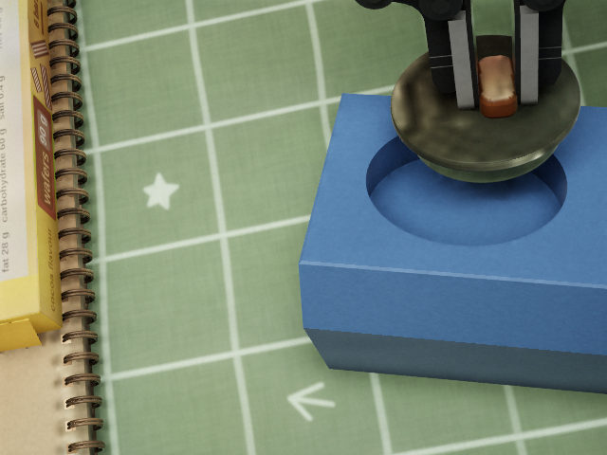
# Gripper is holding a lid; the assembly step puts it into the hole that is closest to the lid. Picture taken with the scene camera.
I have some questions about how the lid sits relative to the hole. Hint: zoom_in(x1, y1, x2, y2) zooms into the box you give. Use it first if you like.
zoom_in(237, 0, 607, 370)
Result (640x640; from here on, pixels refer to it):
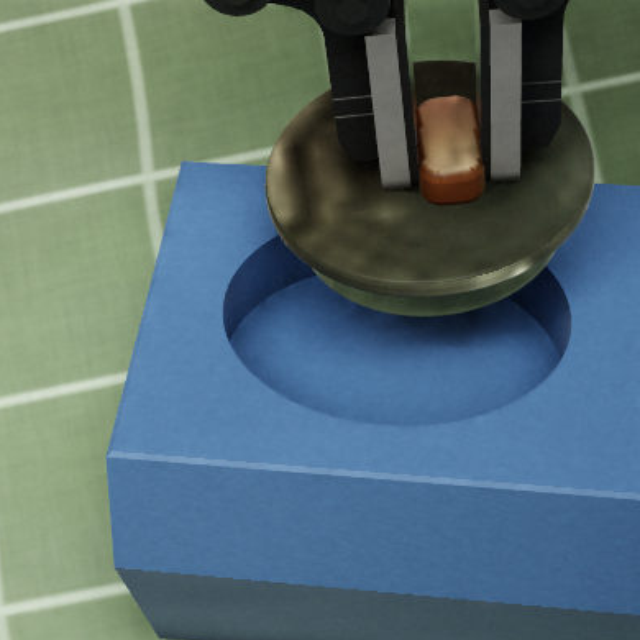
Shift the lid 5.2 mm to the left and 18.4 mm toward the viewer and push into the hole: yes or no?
No. Swing the lid's tail end 5.4° to the right and 9.6° away from the viewer, pivoting on its leading end. Then make that move, and slide it straight in.
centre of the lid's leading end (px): [430, 220]
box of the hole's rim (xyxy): [223, 210, 571, 425]
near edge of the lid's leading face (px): [426, 318]
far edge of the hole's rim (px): [402, 210]
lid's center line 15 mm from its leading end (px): [426, 162]
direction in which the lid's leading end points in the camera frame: [0.17, 0.64, 0.75]
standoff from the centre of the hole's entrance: 7.3 mm
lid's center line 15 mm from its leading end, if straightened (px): [434, 153]
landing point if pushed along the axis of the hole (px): [427, 251]
